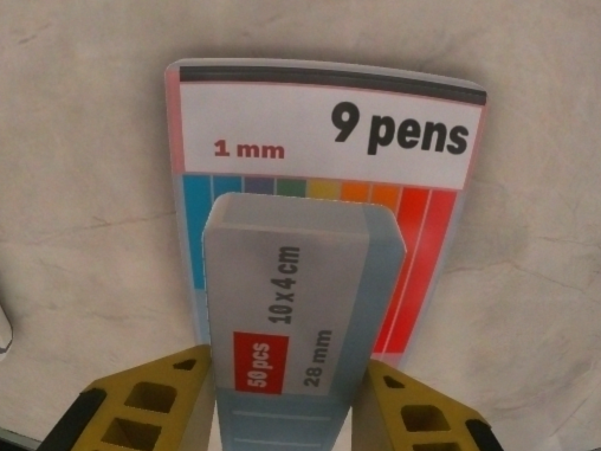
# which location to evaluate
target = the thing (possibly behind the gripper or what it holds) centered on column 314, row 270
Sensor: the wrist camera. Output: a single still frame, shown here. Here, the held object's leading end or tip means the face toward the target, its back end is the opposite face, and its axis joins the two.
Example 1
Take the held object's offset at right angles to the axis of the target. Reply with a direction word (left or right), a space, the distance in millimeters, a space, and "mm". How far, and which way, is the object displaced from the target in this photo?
left 8 mm
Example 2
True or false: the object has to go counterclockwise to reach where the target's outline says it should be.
True.
